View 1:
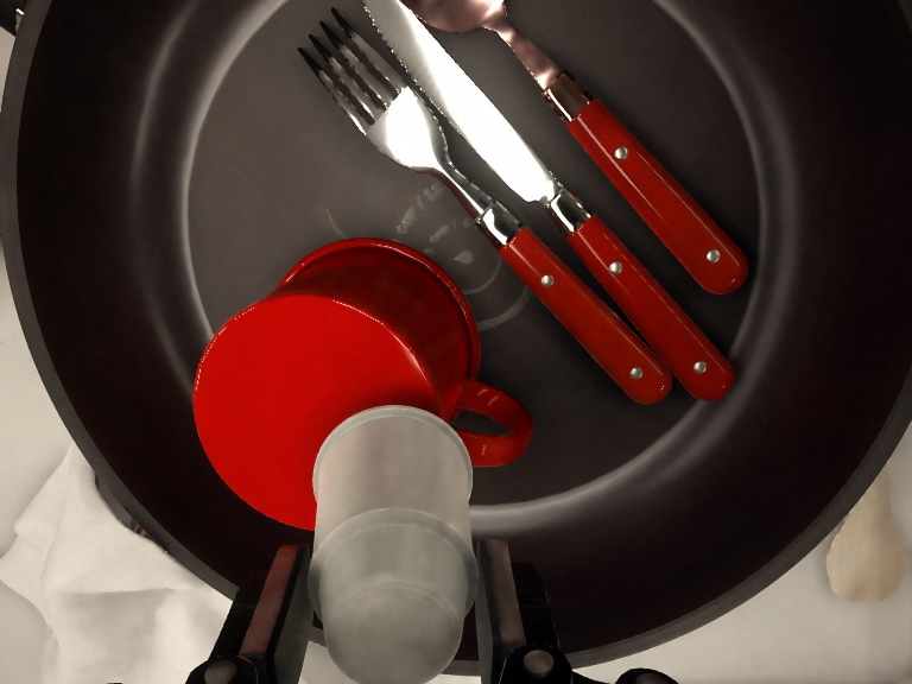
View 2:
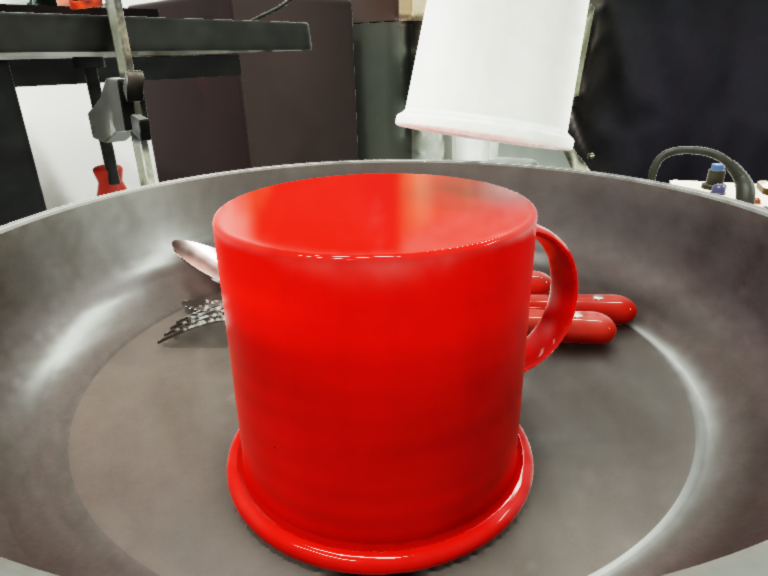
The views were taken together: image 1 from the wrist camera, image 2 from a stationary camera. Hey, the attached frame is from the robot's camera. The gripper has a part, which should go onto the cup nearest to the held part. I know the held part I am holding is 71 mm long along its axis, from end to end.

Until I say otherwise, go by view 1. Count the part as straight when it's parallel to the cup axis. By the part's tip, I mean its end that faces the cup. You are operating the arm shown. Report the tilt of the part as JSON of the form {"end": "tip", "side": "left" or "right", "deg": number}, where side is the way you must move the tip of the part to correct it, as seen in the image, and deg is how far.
{"end": "tip", "side": "right", "deg": 12}
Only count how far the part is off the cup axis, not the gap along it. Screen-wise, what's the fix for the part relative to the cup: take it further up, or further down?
Take it further up on the screen.
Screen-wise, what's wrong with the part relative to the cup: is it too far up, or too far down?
It's too far down on the screen.
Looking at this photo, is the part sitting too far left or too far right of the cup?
It's sitting too far right.
